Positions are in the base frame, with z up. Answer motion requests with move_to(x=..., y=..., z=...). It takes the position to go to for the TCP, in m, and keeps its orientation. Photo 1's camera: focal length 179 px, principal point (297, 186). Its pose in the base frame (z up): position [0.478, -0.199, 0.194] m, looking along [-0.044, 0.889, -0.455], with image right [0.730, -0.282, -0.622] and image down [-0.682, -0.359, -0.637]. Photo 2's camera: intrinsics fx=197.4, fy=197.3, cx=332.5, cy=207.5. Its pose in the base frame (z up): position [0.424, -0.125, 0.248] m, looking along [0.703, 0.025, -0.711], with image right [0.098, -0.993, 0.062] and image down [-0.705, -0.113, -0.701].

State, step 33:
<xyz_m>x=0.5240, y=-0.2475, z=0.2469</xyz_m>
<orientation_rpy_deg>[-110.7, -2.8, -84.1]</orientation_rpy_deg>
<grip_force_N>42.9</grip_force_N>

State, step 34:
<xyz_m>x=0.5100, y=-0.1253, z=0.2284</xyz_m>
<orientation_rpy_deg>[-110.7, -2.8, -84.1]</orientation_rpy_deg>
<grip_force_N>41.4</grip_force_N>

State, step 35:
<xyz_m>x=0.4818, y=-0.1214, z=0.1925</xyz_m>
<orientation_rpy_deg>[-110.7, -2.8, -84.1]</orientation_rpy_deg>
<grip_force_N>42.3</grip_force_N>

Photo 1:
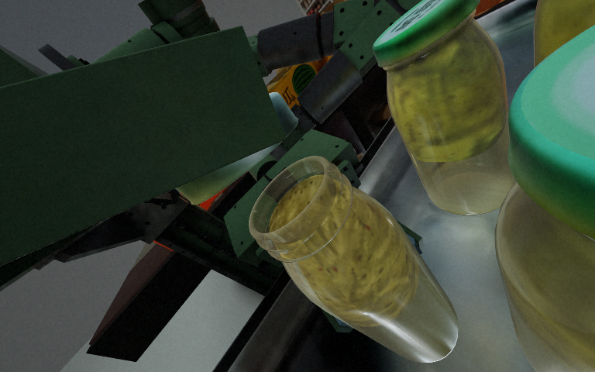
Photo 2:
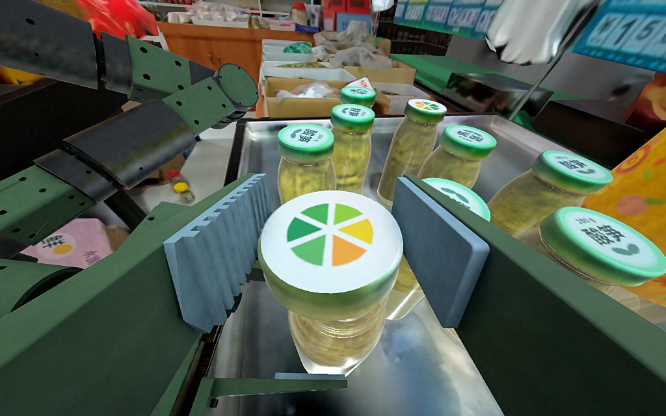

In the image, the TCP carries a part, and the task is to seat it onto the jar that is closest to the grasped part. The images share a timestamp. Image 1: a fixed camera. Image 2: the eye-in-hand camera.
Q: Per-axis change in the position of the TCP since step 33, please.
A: x=-0.0422, y=0.1261, z=-0.0544

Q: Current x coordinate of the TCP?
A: 0.4818 m
